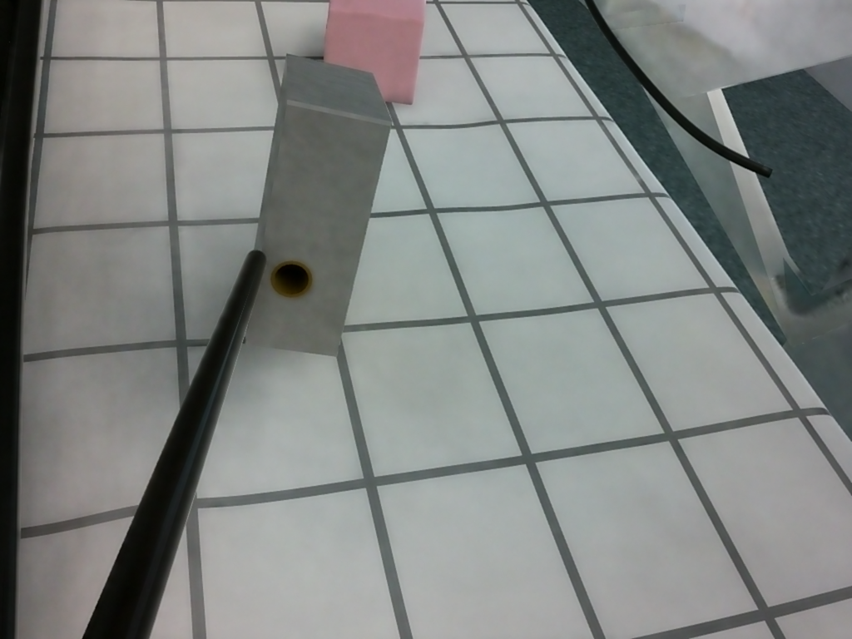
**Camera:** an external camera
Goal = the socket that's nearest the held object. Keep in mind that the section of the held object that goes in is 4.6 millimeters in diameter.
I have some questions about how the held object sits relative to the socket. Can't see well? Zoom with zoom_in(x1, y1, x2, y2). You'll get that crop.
zoom_in(160, 170, 370, 380)
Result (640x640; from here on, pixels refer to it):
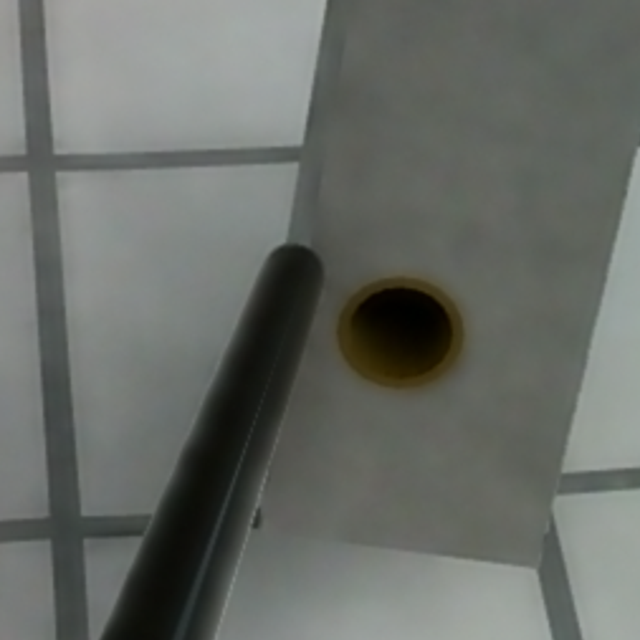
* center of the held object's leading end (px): (296, 266)
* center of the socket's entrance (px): (400, 333)
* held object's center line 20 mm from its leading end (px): (241, 415)
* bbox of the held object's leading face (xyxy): [263, 237, 328, 296]
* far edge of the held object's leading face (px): (295, 296)
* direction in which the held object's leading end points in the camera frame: [-0.03, -0.48, 0.87]
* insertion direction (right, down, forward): [-0.15, -0.50, 0.85]
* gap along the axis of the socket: 6 mm
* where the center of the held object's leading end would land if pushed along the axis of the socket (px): (298, 228)
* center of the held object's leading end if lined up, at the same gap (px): (401, 373)
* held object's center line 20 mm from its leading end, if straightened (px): (285, 420)
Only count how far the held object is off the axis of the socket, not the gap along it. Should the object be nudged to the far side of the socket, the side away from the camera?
Yes
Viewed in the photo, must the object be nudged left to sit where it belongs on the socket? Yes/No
No
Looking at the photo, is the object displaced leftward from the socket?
Yes
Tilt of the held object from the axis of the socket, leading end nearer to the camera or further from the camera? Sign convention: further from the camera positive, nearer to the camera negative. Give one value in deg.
0.5
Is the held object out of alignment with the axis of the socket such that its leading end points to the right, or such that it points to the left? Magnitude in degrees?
6.9° right
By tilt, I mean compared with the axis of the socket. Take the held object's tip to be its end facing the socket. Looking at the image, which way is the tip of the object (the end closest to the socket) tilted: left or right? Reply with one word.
right
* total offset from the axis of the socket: 10 mm
